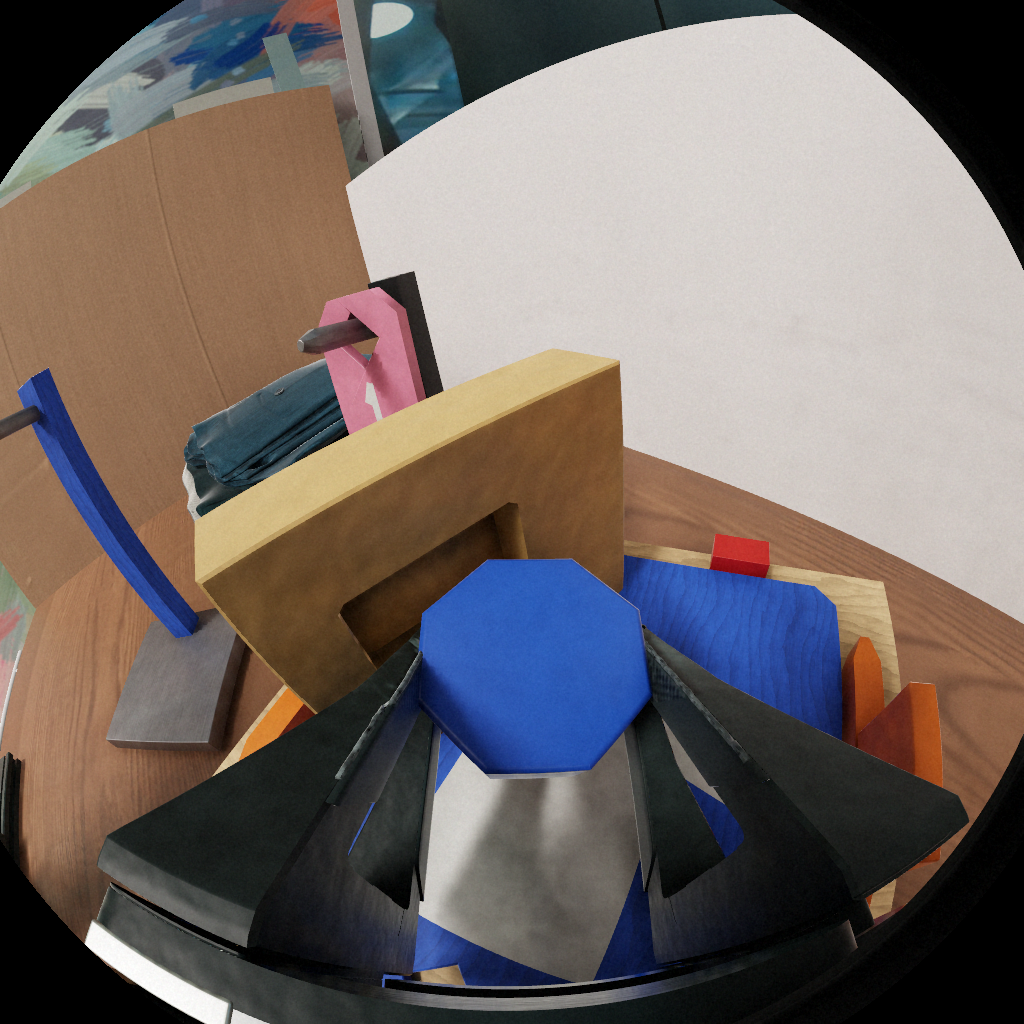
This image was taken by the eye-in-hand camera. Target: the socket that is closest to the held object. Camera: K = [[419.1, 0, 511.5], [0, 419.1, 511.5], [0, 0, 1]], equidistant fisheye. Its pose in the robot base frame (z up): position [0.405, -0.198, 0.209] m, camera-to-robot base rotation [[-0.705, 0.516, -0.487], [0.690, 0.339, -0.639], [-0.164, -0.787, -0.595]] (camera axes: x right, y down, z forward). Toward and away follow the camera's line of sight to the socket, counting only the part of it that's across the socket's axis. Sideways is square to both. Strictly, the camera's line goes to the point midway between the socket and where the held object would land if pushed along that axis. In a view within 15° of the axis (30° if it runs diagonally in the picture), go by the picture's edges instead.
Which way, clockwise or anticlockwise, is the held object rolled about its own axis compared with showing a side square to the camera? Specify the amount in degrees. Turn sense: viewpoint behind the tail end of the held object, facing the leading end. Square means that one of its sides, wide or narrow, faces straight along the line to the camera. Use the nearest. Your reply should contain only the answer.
14° clockwise
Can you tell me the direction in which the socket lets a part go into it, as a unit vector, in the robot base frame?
[-0.09, -1.00, 0.00]
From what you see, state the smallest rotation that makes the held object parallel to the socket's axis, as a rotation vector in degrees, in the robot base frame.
[17, -2, -6]
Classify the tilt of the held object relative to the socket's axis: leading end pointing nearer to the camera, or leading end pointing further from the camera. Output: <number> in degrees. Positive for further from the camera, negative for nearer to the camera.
-18
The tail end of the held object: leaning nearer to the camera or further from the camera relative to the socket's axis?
Further
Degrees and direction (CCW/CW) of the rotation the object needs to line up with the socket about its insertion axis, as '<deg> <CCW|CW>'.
2 CW
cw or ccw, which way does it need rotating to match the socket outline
cw
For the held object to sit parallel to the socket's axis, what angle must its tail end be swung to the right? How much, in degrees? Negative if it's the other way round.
-1
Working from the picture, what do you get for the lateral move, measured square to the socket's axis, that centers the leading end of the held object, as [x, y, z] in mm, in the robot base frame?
[0.0, 0.0, 0.3]
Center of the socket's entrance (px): (449,597)
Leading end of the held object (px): (461,609)
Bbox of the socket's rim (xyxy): [334, 497, 533, 686]
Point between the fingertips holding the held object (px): (528,643)
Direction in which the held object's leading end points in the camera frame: [-0.72, -0.55, 0.43]
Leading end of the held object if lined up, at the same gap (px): (460,608)
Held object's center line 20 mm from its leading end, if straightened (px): (515,662)
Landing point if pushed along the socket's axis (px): (449,598)
